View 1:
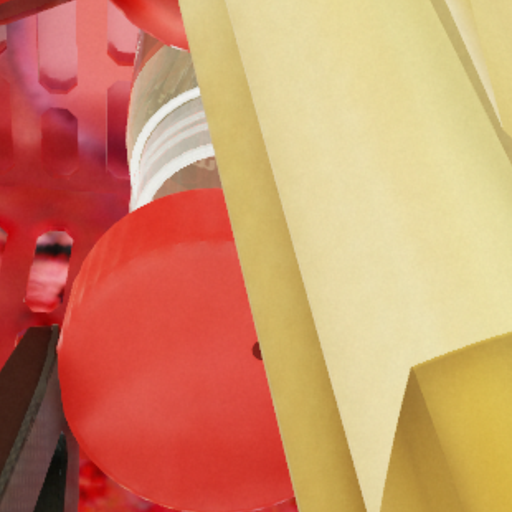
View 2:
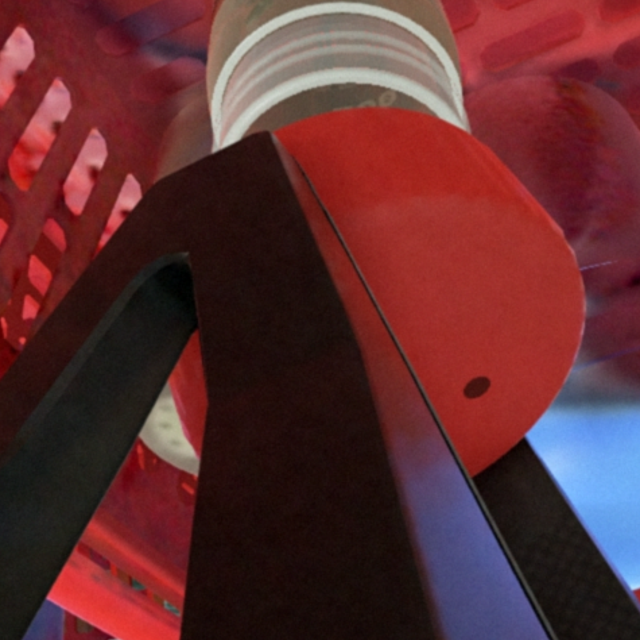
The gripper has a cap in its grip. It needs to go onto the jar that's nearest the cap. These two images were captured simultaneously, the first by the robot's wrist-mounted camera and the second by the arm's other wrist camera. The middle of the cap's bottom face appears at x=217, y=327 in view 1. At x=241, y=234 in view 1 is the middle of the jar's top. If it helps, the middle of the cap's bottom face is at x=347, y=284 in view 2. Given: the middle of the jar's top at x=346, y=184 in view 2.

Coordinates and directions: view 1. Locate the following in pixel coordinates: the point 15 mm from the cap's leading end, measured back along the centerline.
x=214, y=379
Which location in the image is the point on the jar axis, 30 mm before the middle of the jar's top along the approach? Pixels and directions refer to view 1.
x=242, y=370
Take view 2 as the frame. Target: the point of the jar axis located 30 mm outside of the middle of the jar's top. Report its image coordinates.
x=366, y=360
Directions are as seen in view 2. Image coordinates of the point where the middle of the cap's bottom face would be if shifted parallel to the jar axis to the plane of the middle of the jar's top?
x=335, y=165
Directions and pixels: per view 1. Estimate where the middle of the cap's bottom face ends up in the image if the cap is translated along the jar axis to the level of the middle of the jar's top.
x=219, y=233
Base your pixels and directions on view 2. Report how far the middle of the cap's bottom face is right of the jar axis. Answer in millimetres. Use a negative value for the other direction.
-1.1
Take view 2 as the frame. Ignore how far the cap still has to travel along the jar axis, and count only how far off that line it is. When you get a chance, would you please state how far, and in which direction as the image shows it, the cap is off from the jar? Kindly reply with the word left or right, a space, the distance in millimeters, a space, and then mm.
left 1.1 mm
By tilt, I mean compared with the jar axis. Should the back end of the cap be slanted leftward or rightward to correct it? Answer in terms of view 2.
It should be slanted leftward.
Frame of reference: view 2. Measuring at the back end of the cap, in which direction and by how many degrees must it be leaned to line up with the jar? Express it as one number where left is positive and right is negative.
+14.0°
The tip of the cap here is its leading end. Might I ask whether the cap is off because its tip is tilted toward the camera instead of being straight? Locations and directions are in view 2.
No
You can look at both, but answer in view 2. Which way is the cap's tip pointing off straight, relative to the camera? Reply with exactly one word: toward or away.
away
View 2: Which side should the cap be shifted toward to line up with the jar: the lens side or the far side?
the far side
